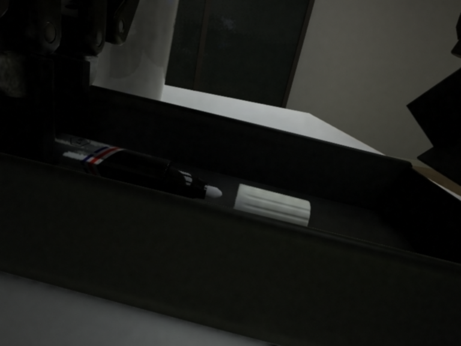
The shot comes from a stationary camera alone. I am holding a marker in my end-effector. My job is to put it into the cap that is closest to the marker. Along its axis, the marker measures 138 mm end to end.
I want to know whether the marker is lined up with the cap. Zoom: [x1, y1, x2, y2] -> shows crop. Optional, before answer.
[150, 160, 270, 280]
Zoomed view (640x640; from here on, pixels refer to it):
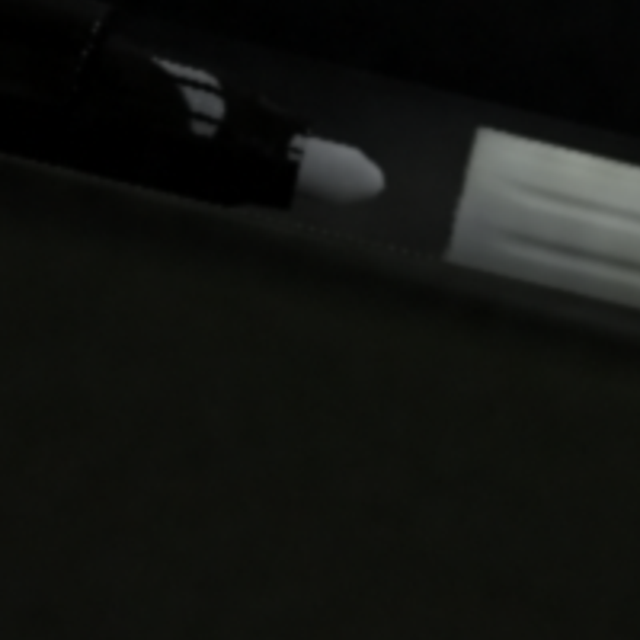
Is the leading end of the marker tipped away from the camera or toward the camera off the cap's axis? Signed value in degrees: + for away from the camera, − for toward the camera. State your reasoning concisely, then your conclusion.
If it were straight, the marker would be seen about 93° from end-on
It's seen about 88° from end-on
Its rear end leans 93 - 88 = 5° toward the camera, so its leading end points away from the camera
Answer: 5
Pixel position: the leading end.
(384,186)
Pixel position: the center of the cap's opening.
(453,216)
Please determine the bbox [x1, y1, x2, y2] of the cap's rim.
[434, 139, 472, 294]
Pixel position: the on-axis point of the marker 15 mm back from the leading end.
(176,133)
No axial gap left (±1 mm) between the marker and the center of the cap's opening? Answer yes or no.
no
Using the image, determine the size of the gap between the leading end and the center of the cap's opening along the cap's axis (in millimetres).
5.2
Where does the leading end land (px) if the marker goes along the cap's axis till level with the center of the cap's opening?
(456,204)
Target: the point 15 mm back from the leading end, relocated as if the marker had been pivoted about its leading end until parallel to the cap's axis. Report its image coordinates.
(178,135)
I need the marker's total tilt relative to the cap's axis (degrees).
4
